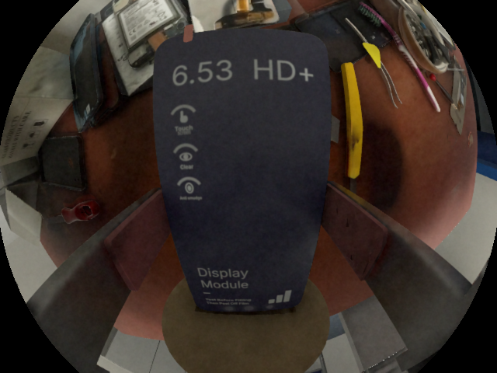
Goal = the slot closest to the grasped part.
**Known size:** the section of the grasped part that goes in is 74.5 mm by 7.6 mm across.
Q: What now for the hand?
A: Shift the grasped part 2.4 mm to the left and 1.0 mm nearer to the camera. Then push it straight in.
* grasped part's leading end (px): (248, 307)
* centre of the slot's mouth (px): (245, 310)
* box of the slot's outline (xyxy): [194, 303, 295, 315]
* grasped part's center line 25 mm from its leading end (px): (247, 288)
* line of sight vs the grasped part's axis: 31.1°
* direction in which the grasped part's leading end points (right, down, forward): [0.02, 0.95, 0.32]
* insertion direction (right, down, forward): [0.00, 0.95, 0.31]
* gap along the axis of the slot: 2.2 mm
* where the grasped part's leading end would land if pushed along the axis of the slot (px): (248, 309)
